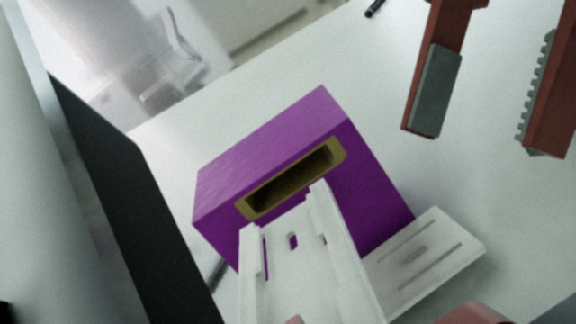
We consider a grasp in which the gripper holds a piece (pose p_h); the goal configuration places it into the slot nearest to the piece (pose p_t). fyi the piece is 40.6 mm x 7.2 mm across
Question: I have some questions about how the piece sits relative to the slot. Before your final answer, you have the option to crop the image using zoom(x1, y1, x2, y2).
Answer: zoom(130, 24, 430, 324)
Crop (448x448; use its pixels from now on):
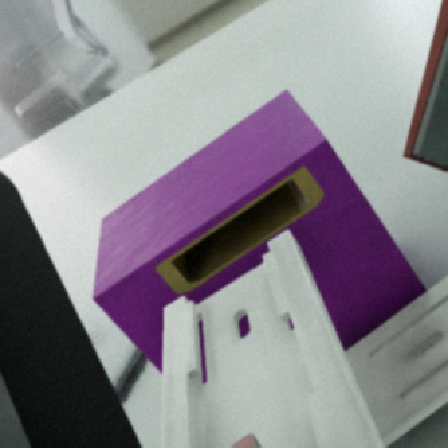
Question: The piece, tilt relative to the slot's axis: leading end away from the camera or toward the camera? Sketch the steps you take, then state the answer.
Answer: If it were straight, the piece would be seen about 29° from end-on
It's seen about 26° from end-on
Its back end leans 29 - 26 = 3° toward the camera, so its leading end points away from the camera
So: Away
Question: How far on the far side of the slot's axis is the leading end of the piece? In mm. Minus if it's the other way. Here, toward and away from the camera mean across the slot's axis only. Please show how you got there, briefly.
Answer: Leading end at [231, 277], slot at [240, 233]
Gap along the axis ≈ 22.0 mm
Pushed straight in, it lands at [222, 242]
Its miss has a component of 3.9 px away from the camera
Scale that way ≈ 3.0 px/mm
Offset = 3.9 / 3.0 = 1.3 mm
So: +1.3
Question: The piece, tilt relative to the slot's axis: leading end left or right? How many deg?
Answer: Right, 2°
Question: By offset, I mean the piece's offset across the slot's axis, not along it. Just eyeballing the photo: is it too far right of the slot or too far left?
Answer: It's too far left.
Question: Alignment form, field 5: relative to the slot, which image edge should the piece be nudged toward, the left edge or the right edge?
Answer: Right edge
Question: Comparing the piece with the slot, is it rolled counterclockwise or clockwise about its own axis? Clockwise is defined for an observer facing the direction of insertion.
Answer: Clockwise
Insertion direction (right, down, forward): [-0.12, -0.38, 0.91]
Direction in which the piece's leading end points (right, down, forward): [-0.08, -0.34, 0.94]
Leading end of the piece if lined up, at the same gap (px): [251, 267]
